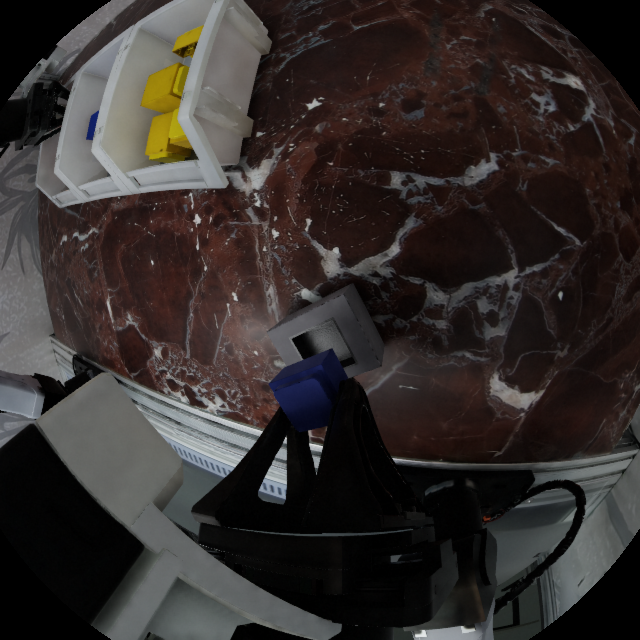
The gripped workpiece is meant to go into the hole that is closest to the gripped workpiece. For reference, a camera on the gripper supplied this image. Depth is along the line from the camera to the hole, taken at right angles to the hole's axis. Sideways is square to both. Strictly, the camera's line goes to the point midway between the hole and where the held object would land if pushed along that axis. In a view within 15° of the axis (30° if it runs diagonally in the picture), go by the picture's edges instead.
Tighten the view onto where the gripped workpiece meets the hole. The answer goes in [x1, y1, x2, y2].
[250, 280, 410, 440]
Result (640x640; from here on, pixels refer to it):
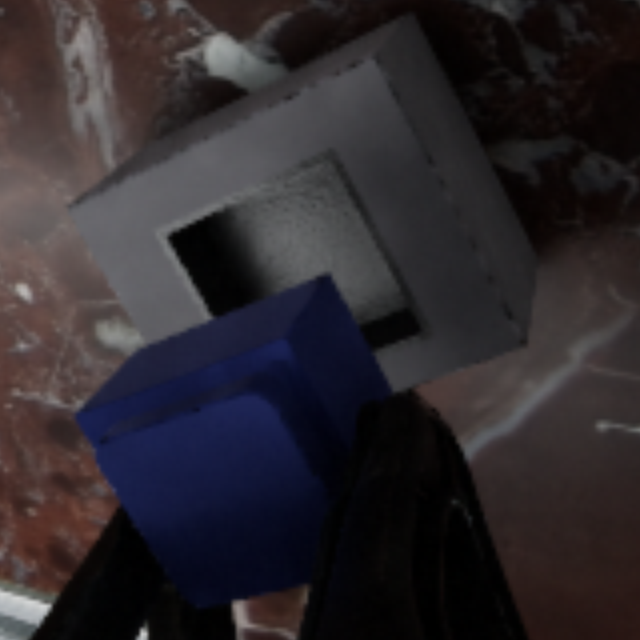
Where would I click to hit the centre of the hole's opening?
(291, 283)
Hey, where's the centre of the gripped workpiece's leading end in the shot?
(283, 412)
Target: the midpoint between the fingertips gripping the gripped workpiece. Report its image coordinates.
(293, 467)
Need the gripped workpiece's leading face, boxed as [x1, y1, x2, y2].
[134, 271, 437, 530]
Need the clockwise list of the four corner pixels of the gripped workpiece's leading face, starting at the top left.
(134, 350), (329, 271), (437, 472), (243, 530)
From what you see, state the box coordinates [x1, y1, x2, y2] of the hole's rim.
[164, 159, 423, 393]
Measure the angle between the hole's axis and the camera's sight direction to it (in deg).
29.6°
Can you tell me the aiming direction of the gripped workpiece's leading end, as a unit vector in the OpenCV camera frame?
[0.29, -0.28, 0.91]
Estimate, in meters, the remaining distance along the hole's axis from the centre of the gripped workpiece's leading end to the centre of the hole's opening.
0.0370 m
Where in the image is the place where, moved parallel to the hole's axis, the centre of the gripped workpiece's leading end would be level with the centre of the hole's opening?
(344, 297)
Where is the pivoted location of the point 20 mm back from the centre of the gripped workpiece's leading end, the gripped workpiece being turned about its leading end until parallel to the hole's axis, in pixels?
(237, 496)
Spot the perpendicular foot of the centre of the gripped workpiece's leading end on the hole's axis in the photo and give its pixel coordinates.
(220, 394)
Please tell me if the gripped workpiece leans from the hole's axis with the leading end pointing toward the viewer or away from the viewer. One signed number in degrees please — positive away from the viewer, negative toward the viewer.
1.1
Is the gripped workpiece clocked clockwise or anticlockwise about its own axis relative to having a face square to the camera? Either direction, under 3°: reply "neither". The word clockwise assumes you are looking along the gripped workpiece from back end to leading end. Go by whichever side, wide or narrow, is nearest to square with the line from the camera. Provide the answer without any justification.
Clockwise
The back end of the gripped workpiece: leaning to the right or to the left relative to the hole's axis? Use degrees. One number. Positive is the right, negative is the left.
-1.7
